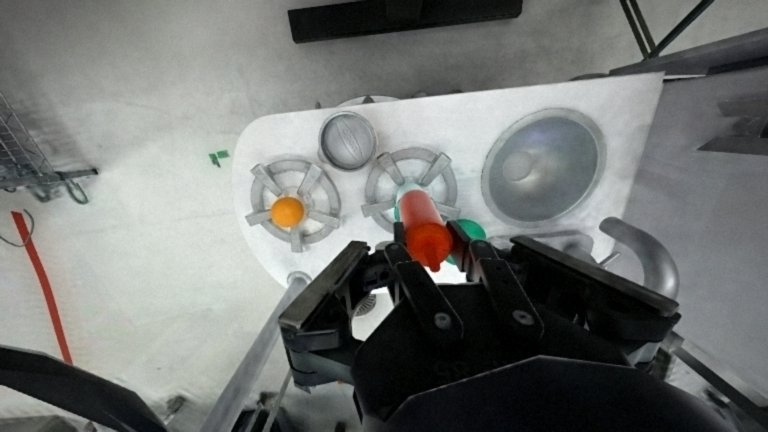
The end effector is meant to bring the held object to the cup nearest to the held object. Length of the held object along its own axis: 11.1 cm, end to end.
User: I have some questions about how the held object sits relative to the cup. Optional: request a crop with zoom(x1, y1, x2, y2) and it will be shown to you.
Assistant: zoom(370, 110, 530, 270)
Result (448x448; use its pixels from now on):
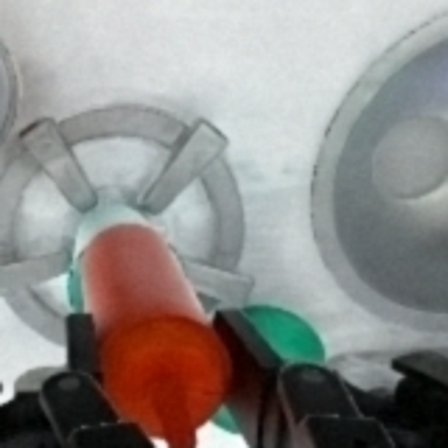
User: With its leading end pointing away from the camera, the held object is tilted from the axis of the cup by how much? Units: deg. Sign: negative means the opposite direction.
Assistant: -1
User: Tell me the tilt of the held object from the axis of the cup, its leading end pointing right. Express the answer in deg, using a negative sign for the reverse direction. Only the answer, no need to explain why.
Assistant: 0
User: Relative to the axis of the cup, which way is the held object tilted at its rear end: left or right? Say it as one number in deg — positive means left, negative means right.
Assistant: 0
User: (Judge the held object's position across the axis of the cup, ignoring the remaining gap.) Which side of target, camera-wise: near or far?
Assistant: Near.
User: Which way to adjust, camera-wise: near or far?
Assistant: Far.
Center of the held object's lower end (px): (126, 267)
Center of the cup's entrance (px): (127, 287)
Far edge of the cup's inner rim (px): (142, 337)
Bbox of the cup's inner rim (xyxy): [70, 232, 185, 339]
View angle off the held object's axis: 20°
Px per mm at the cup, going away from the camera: 2.3
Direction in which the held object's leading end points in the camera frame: [0.03, -0.37, 0.93]
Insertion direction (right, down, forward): [0.03, -0.36, 0.93]
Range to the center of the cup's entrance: 25.6 cm
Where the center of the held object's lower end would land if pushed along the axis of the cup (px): (122, 255)
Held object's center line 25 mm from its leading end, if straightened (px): (134, 290)
